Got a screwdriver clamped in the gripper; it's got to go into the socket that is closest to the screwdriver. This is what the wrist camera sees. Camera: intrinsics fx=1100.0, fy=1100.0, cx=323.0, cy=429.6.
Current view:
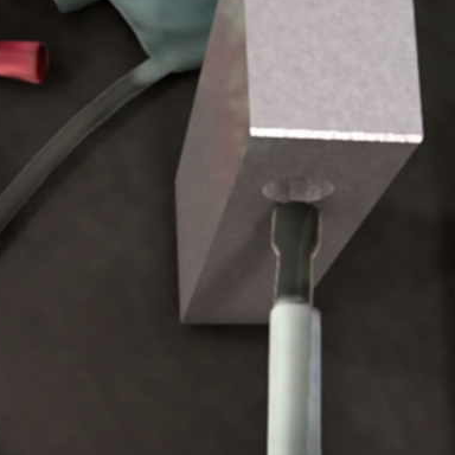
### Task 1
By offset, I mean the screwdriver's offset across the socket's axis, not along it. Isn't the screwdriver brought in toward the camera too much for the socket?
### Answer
No
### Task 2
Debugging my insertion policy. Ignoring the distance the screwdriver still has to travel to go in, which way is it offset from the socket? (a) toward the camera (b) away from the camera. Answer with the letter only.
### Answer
b
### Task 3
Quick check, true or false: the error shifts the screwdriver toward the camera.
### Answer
False
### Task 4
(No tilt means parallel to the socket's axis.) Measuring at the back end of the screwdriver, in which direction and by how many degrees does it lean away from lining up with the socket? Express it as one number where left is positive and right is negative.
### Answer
+3°
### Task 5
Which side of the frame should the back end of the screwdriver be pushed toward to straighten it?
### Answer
Right
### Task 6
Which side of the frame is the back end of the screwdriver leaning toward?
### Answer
Left
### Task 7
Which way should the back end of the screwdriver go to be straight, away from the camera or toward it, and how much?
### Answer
Away from the camera, 12 degrees.
